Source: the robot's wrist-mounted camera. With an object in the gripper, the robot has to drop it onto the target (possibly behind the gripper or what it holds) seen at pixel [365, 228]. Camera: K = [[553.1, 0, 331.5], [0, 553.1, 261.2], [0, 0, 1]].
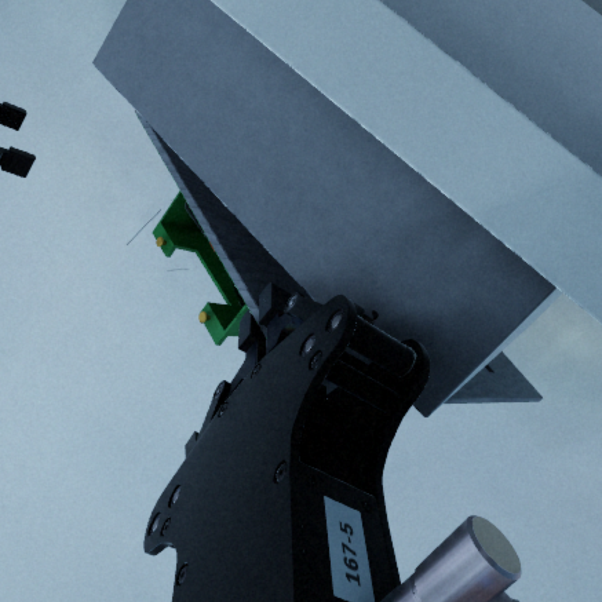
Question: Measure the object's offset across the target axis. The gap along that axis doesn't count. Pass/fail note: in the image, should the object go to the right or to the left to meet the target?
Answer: To the left

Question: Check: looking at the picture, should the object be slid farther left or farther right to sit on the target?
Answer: Farther left
